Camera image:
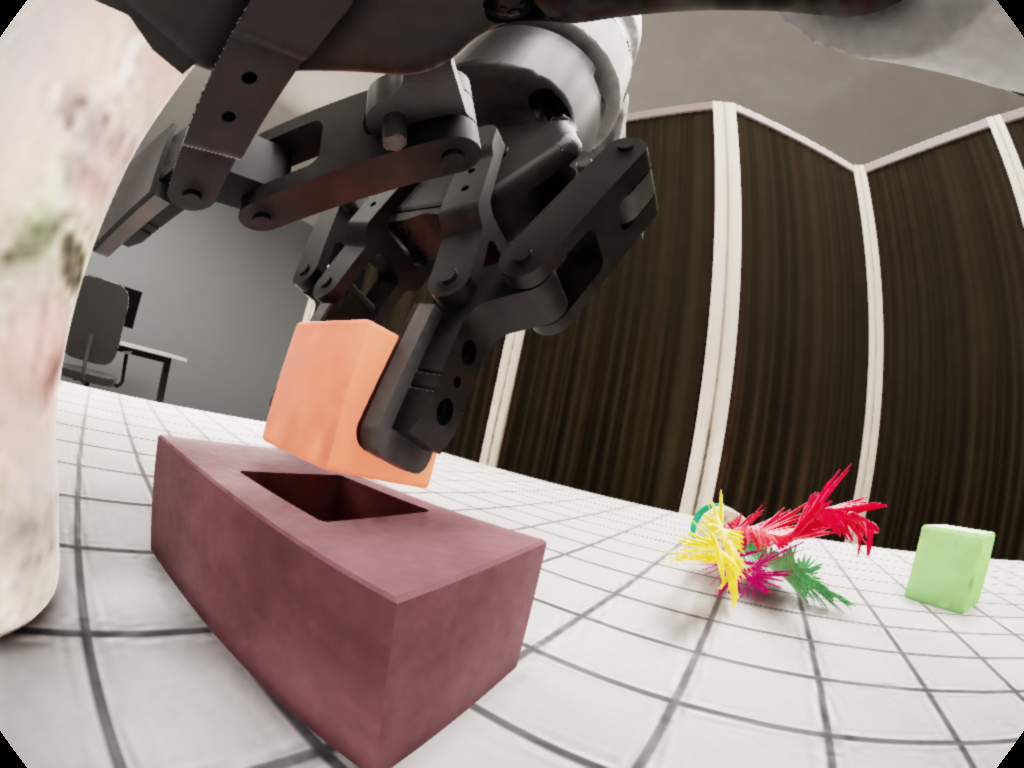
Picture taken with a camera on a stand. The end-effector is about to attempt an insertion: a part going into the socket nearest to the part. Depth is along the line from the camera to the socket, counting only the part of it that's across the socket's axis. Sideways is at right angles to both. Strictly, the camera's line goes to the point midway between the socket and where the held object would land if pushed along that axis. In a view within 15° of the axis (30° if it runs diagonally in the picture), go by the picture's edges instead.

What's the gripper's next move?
Swing the part's upper end 4.1° to the left and 4.8° nearer to the camera, pivoting on its lower end. Turn it 6.8° anticlockwise, as seen from its upper end. Shift the part 1.5 mm nearer to the camera. Then guide it straight in.
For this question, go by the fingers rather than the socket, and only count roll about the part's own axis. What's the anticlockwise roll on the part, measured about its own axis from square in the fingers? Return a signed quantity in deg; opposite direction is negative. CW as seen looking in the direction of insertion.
-6.3
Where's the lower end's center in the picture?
[342, 465]
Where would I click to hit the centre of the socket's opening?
[333, 493]
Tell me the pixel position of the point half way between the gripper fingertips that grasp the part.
[346, 421]
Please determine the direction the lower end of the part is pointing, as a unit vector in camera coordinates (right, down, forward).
[-0.23, 0.95, -0.20]
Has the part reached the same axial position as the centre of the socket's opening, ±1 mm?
no
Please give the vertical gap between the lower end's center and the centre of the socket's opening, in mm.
7.8 mm
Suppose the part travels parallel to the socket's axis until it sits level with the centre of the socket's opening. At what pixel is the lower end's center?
[337, 492]
